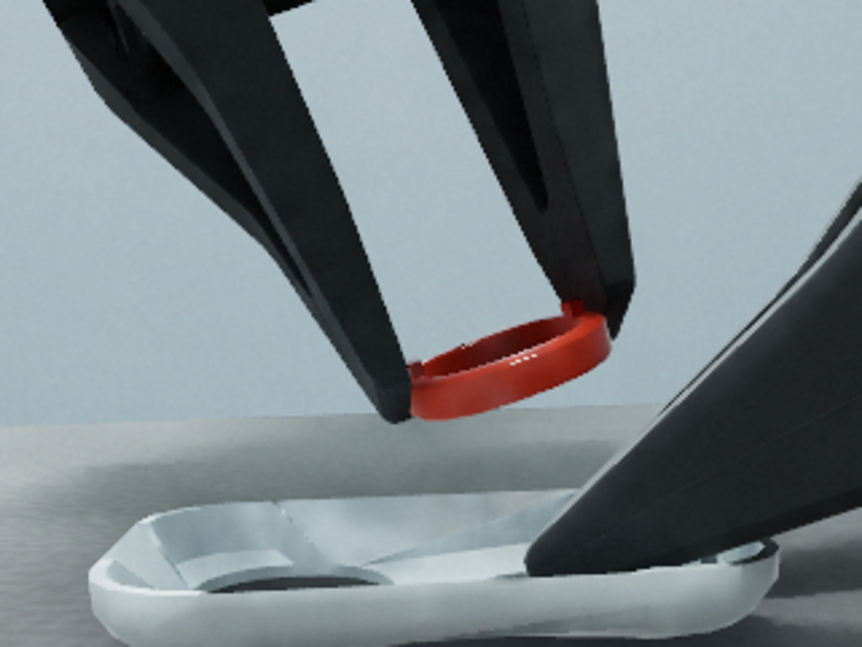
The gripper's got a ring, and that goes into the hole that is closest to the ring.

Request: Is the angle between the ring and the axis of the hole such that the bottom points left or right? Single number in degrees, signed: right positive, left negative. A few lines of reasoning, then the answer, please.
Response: Bottom at (507, 381)
10 mm back along its center line: (478, 289)
If it were straight, that would be at (507, 284)
The difference has a component of 29.3 px left
At about 9.55 px/mm, that's 29.3 / 9.55 = 3.1 mm
Its tail end leans asin(3.1 / 10) = 18° that way, so its bottom points right
Answer: 18

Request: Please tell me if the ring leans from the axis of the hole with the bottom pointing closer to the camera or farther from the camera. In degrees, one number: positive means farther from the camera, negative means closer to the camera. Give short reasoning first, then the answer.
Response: If it were straight, the ring would be seen about 87° from end-on
It's seen about 81° from end-on
Its tail end leans 87 - 81 = 6° closer to the camera, so its bottom points farther from the camera
Answer: 6

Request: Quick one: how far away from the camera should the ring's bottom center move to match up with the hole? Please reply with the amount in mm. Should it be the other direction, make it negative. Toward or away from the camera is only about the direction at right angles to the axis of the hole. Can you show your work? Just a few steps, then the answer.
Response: Bottom at (507, 381), hole at (432, 535)
Gap along the axis ≈ 11.3 mm
Pushed straight in, it lands at (508, 486)
Its miss has a component of 46.3 px farther from the camera
Scale that way ≈ 1.83 px/mm
Offset = 46.3 / 1.83 = 25.3 mm
Answer: -25.3
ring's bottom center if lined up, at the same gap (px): (428, 401)
